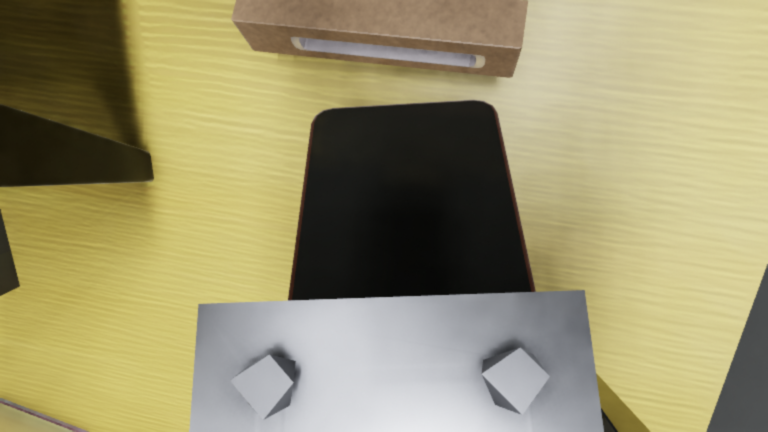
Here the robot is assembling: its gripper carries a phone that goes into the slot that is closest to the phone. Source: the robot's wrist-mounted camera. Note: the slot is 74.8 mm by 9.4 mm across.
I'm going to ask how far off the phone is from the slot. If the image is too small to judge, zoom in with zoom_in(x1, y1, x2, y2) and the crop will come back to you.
zoom_in(230, 0, 590, 360)
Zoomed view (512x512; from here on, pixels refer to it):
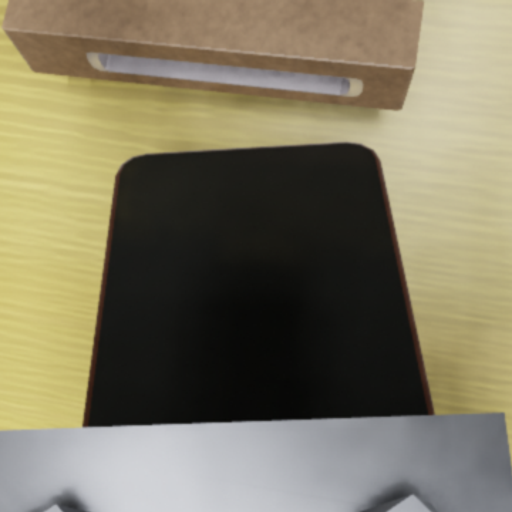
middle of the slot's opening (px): [221, 74]
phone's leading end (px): [246, 155]
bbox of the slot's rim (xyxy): [95, 53, 351, 95]
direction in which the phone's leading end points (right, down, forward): [0.00, -0.80, 0.59]
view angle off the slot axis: 61 degrees
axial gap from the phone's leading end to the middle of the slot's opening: 23.8 mm
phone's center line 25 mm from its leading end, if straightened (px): [231, 238]
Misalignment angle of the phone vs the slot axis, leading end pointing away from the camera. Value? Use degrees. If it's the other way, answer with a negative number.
27
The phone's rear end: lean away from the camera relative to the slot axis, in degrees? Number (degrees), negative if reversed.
-27
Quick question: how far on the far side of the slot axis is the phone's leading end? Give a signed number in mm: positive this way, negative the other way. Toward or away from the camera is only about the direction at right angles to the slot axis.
-1.0
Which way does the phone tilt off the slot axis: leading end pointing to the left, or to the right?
left
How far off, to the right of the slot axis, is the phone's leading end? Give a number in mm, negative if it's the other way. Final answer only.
11.2
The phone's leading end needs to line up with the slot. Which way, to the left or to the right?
left
